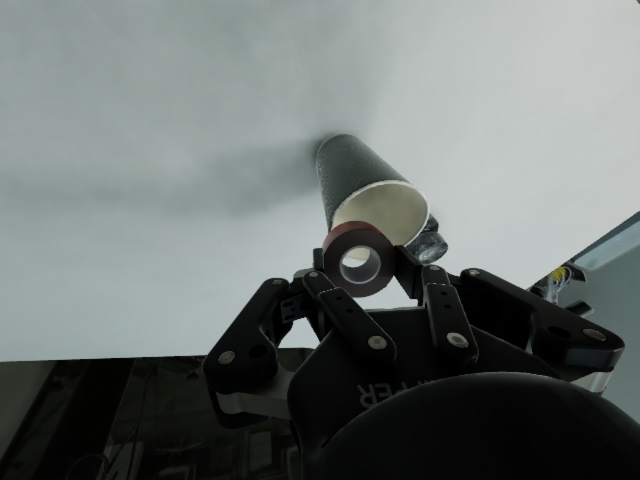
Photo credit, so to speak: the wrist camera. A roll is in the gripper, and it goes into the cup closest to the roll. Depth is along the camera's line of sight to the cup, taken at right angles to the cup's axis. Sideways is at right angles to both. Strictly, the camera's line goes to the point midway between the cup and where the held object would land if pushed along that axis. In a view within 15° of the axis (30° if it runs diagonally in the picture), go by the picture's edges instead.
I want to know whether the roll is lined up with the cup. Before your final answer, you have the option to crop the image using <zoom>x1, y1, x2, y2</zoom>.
<zoom>230, 60, 540, 370</zoom>
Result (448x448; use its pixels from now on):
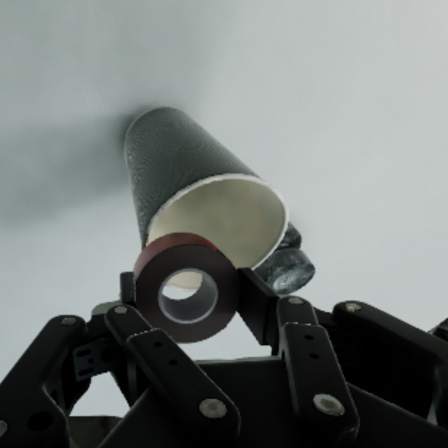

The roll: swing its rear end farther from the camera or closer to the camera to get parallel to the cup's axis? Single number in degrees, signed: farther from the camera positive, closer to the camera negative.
27

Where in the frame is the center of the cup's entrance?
[215, 240]

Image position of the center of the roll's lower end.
[179, 278]

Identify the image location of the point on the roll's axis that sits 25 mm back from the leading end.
[188, 296]

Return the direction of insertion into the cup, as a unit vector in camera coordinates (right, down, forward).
[-0.19, -0.68, 0.71]

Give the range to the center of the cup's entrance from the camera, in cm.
21.0 cm

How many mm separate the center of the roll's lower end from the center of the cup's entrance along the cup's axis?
18.0 mm

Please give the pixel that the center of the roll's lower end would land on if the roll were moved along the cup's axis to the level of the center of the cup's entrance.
[170, 256]
